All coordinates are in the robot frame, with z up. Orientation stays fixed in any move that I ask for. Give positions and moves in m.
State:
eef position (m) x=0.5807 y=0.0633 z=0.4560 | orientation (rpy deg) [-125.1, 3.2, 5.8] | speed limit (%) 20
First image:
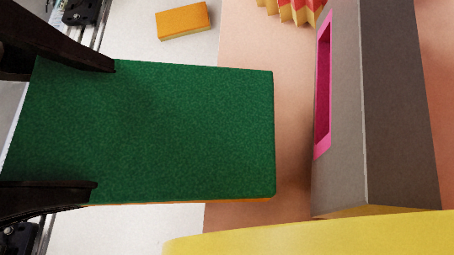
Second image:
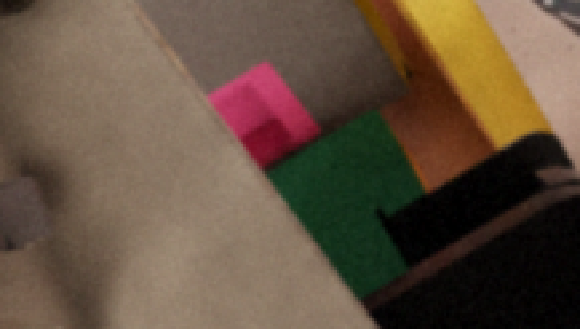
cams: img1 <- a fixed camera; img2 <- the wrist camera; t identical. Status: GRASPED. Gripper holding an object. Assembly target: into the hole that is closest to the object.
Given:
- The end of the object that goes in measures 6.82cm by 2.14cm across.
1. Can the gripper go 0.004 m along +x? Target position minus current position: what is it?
x=0.0040 y=0.0000 z=0.0000
